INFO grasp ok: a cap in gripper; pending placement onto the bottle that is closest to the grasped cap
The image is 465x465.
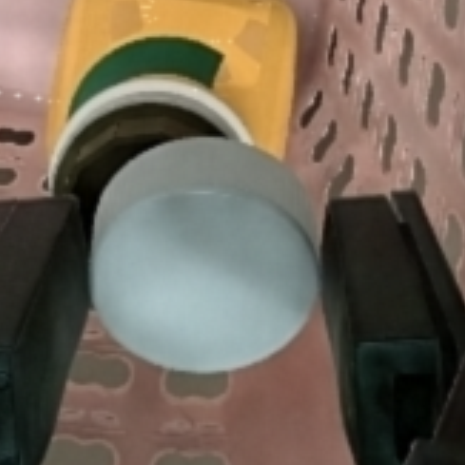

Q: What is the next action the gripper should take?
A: Swing the cap's rear end 3° left and 13° towards the camera, pivoting on its leading end. Move the cap 1.06 cm left and 0.28 cm away from the camera. Then guide it straight on.
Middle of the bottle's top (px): (147, 220)
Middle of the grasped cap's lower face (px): (206, 230)
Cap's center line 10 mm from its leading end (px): (204, 273)
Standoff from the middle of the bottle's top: 0.58 cm
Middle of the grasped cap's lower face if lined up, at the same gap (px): (144, 237)
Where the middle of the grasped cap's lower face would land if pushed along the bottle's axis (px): (207, 214)
